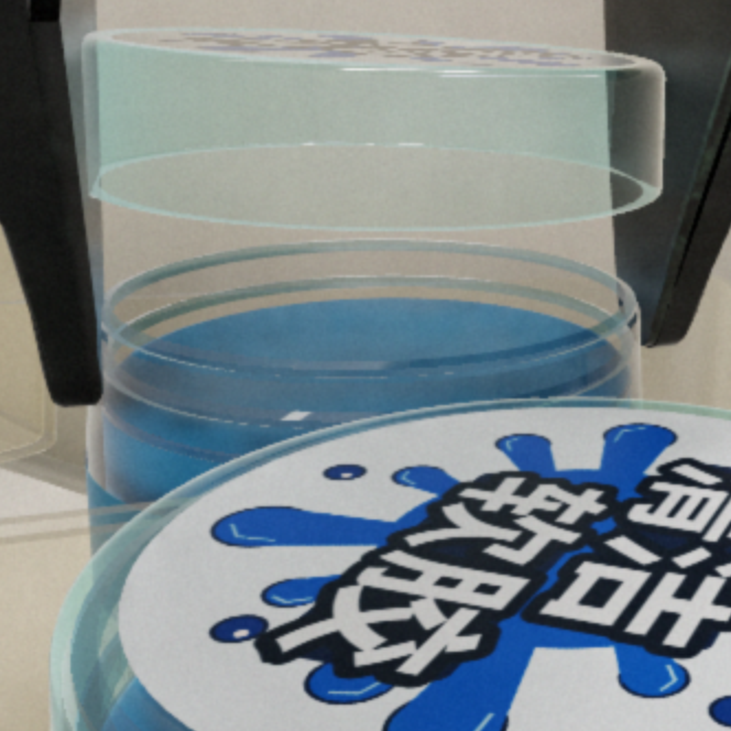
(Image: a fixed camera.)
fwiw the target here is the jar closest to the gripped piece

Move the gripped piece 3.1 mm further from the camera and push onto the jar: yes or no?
Yes. It's already straight, so go ahead.
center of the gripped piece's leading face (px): [388, 179]
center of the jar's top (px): [383, 289]
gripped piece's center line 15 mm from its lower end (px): [389, 54]
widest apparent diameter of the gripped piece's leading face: 587 px
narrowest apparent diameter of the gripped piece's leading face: 88 px
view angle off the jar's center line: 75°
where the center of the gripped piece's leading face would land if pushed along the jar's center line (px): [387, 295]
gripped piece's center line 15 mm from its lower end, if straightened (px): [389, 54]
